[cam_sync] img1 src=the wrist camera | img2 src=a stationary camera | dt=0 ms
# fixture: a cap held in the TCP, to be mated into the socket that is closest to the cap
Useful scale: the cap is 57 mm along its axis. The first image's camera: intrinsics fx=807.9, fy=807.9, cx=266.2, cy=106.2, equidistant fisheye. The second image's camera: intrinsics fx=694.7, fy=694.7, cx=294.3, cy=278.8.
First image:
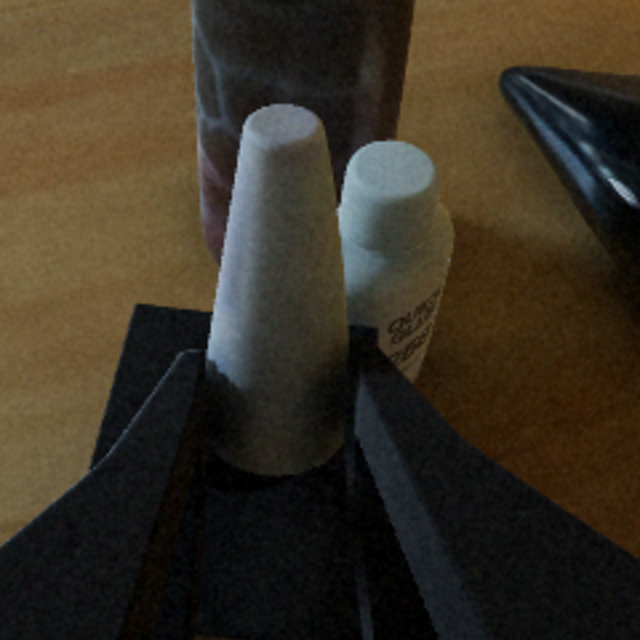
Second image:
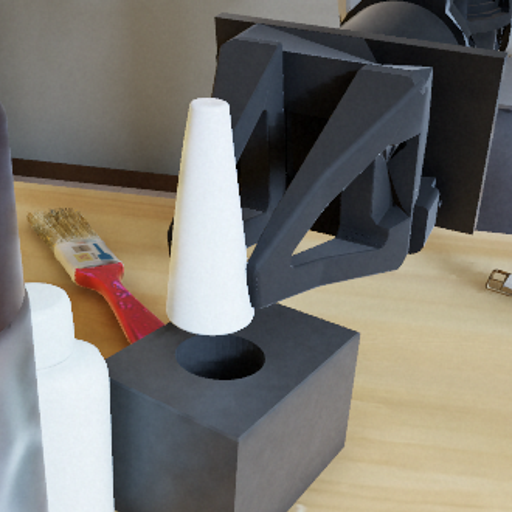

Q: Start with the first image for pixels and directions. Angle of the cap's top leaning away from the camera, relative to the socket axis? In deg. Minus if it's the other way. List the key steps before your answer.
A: If it were straight, the cap would be seen about 30° from end-on
It's seen about 34° from end-on
Its top leans 34 - 30 = 4° further from the camera, so its bottom points nearer to the camera
Answer: 4
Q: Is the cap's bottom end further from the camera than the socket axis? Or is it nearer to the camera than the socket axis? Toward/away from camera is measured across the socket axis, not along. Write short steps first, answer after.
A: The first image: bottom at [274, 419], socket at [241, 432]
The second image: bottom at [210, 313], socket at [220, 355]
Let g be the gap along the axis, d the offset away from the first image's camera, and s the offset to the right in the first image
s ≈ 5.2 mm
In the first image it looks 2.0 mm out along the axis: 0.49 g + 0.87 d - 0.03 s = 2.0
In the second image it looks 11.0 mm out along the axis: 0.85 g - 0.46 d + 0.26 s = 11.0
Solving: g = 9.7 mm, d = -3.0 mm
Answer: nearer
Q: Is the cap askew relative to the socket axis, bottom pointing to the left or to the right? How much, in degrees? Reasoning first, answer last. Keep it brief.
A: Bottom at [274, 419]
50 mm back along its center line: [282, 169]
If it were straight, that would be at [283, 189]
The difference has a component of 0.7 px to the left
At about 8.85 px/mm, that's 0.7 / 8.85 = 0.1 mm
Its top leans asin(0.1 / 50) = 0° that way
Answer: 0 degrees
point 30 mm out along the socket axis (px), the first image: [239, 328]
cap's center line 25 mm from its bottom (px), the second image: [209, 228]
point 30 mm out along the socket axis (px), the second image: [224, 252]
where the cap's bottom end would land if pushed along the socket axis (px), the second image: [209, 345]
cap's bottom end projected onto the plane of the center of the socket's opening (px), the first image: [272, 448]
